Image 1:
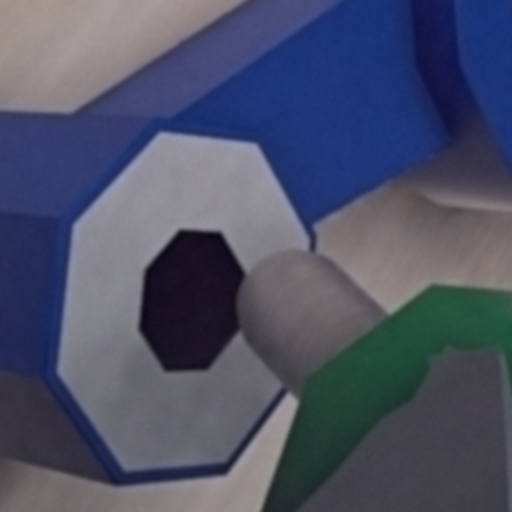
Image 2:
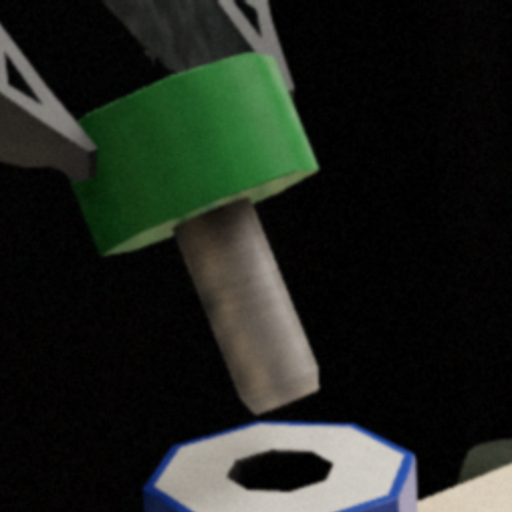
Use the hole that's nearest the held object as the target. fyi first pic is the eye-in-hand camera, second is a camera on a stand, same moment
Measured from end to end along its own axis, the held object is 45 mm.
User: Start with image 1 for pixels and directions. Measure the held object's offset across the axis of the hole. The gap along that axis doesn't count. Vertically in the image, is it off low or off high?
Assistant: High
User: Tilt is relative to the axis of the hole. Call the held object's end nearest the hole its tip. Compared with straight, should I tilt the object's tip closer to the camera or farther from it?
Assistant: Closer to the camera.
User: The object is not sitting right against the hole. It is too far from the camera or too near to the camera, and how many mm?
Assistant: Too far from the camera, by 1 mm.
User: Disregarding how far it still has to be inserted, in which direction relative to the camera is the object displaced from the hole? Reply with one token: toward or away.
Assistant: away
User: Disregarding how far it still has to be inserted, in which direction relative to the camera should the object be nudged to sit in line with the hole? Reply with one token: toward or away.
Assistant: toward
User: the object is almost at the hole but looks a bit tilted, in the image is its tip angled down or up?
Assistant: its tip is angled up.
